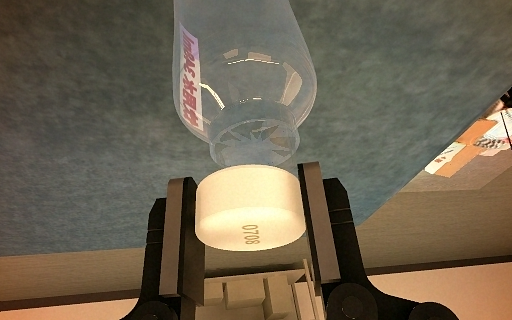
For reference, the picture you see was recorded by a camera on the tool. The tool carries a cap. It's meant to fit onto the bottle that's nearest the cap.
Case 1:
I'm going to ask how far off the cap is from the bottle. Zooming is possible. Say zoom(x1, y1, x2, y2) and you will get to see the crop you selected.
zoom(170, 100, 340, 270)
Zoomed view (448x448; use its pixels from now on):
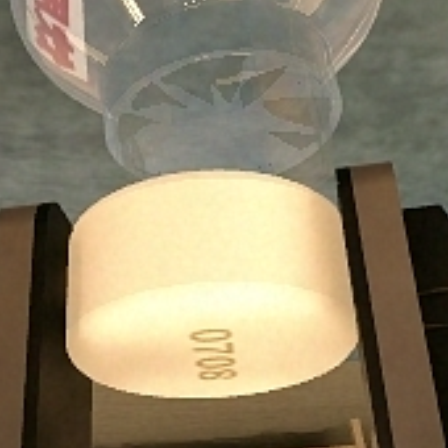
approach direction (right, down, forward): [-0.14, -0.83, 0.54]
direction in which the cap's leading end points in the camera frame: [-0.06, -0.85, 0.52]
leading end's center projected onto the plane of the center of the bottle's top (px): (198, 170)

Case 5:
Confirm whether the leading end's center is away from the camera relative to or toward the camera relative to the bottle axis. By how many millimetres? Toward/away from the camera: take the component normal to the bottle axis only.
toward, 1.8 mm

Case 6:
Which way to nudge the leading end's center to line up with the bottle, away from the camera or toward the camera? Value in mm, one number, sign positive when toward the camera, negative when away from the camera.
-1.8
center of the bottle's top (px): (232, 172)
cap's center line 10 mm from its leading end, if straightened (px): (218, 304)
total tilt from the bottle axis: 5°
